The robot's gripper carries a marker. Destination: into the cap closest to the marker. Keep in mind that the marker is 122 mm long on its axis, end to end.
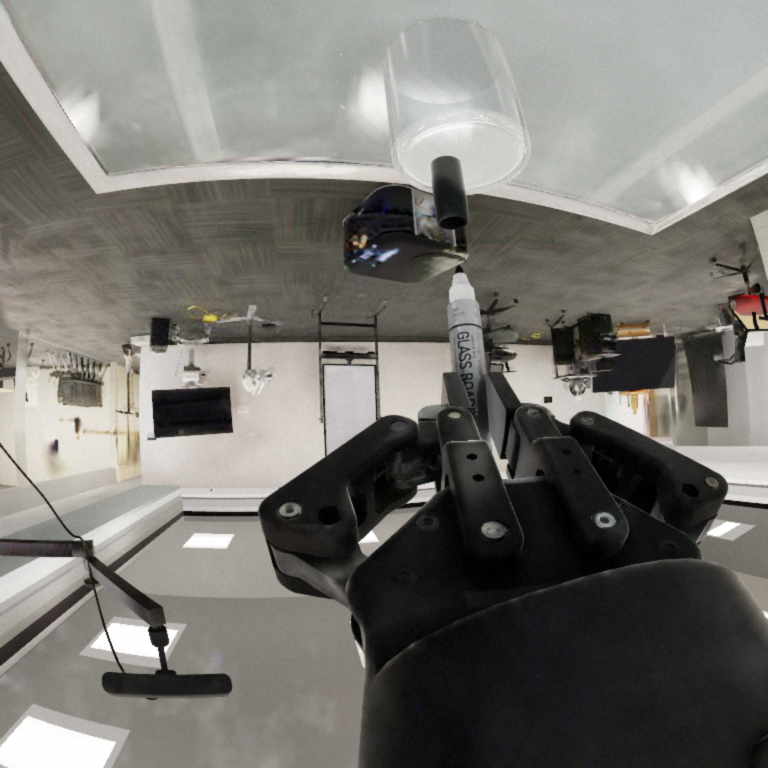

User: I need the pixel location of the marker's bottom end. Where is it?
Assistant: [458, 265]
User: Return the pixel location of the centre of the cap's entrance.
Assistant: [453, 222]
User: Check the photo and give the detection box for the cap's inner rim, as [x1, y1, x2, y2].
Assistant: [439, 216, 466, 228]
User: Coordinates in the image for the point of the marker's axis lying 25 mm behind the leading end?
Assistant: [463, 308]
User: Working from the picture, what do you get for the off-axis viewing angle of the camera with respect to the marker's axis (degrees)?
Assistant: 55
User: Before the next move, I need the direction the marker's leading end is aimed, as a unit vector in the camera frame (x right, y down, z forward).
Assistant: [-0.01, -0.95, 0.31]
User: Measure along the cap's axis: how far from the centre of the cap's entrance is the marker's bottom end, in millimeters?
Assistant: 20 mm
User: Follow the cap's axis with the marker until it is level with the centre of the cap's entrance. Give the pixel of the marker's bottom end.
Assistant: [454, 231]
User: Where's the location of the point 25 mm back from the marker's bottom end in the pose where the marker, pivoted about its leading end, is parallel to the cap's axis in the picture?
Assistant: [462, 312]
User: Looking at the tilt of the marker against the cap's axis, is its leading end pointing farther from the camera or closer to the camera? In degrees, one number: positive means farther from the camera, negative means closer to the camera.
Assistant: 13
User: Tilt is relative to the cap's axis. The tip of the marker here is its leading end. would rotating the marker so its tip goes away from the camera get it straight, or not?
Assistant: no
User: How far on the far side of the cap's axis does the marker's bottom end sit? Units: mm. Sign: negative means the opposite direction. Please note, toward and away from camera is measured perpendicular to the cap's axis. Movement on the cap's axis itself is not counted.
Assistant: 10
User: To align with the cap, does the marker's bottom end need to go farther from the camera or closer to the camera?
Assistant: closer
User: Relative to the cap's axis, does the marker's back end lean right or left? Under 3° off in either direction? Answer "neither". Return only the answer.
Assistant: neither
